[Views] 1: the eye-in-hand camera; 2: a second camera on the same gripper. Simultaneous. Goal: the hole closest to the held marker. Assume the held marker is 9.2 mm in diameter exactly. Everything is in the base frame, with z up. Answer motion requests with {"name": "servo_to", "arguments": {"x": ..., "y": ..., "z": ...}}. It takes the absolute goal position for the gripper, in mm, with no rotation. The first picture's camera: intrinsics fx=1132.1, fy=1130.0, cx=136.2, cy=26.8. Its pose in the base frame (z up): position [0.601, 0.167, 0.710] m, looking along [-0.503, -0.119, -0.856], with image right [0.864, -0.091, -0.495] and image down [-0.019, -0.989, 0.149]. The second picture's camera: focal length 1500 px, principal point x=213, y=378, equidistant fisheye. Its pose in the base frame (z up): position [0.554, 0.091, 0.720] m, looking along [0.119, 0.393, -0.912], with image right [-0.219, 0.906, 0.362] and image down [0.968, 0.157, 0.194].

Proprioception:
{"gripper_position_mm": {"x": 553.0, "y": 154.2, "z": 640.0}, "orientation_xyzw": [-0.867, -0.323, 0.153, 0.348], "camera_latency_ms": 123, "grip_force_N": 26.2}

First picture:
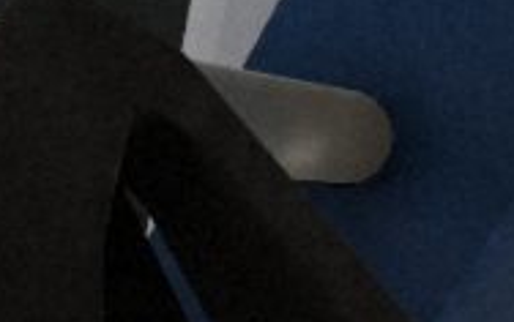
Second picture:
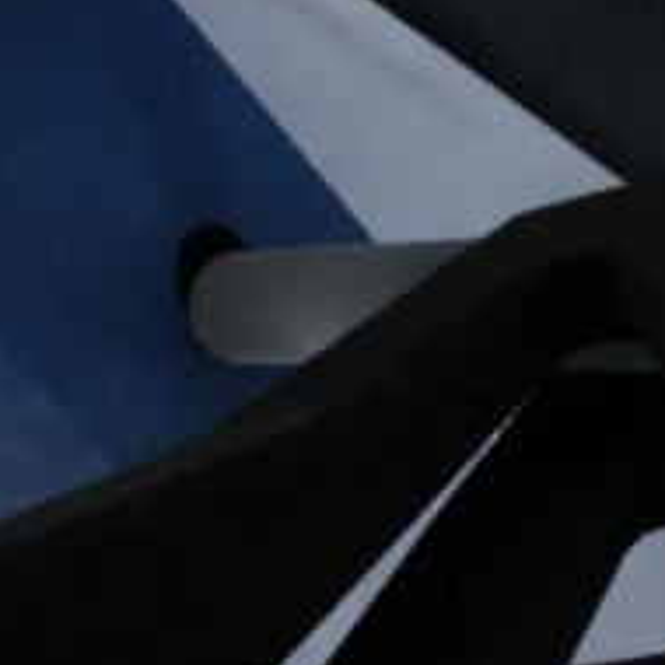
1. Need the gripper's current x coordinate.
553.0 mm
